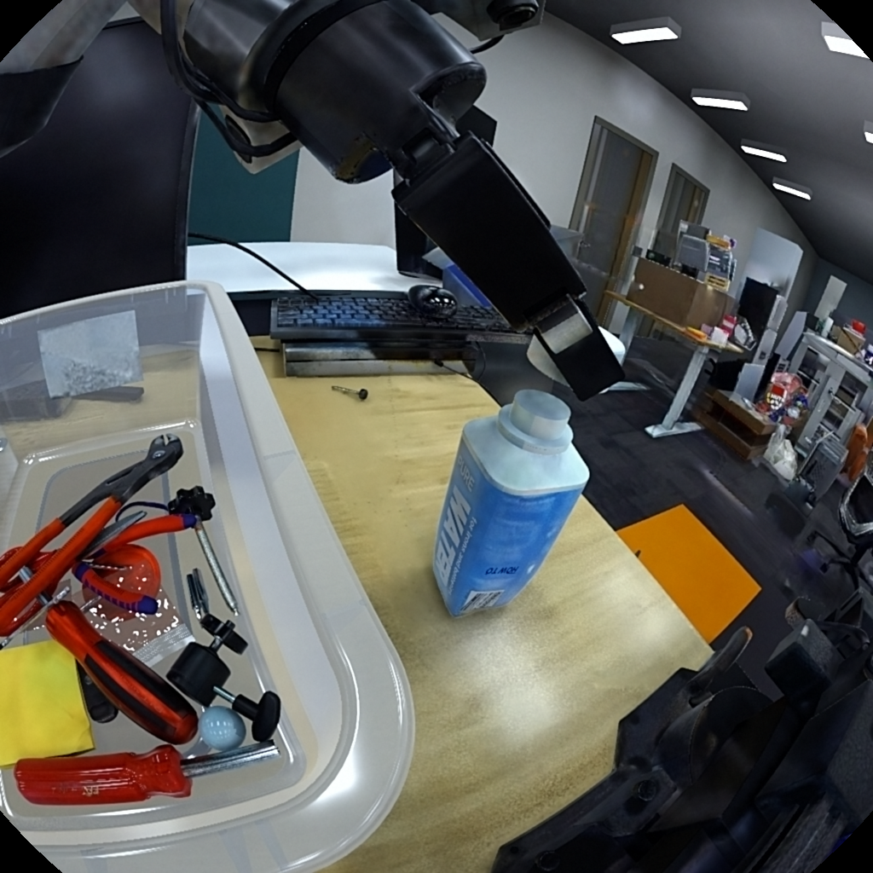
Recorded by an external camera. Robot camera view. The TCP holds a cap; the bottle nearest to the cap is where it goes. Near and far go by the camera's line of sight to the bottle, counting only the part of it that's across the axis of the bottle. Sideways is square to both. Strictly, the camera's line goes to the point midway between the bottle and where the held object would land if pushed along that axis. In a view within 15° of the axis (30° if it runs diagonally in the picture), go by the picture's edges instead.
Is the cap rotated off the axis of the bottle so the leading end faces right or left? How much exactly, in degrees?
Left, 4 deg
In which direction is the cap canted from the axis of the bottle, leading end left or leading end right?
Left
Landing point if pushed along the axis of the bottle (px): (554, 407)
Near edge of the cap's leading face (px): (563, 384)
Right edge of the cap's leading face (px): (608, 387)
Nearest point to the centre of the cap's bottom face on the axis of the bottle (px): (556, 365)
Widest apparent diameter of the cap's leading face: 89 px
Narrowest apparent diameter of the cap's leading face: 29 px
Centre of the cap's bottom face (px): (568, 369)
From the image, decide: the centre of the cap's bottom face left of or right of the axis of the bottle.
Right
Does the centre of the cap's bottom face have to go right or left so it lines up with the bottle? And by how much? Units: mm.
Left, 5.7 mm
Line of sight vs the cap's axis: 71 deg
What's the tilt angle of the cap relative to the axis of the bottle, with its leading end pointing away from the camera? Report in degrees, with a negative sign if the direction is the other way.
0
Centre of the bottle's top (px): (543, 404)
